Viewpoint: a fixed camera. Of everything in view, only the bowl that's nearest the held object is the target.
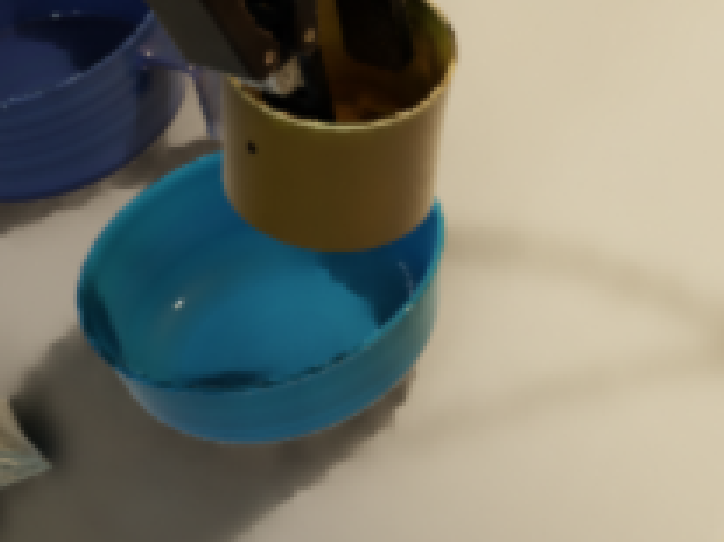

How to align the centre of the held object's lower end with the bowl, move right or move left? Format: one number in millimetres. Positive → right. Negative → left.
-28
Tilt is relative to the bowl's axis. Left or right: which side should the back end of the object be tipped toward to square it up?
Left
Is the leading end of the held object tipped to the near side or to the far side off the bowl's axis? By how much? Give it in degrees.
7° to the far side
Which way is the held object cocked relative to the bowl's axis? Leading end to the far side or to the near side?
far side
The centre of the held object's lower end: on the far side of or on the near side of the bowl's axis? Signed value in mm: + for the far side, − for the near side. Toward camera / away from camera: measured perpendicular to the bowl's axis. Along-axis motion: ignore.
-24
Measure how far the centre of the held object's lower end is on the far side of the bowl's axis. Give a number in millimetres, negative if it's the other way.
-24
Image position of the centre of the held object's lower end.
(330, 180)
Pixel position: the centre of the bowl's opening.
(259, 259)
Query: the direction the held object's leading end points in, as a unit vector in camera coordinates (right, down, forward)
[-0.04, 0.75, 0.66]
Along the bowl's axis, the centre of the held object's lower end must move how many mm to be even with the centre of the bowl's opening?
41 mm
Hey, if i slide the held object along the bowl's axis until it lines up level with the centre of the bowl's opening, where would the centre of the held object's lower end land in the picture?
(360, 280)
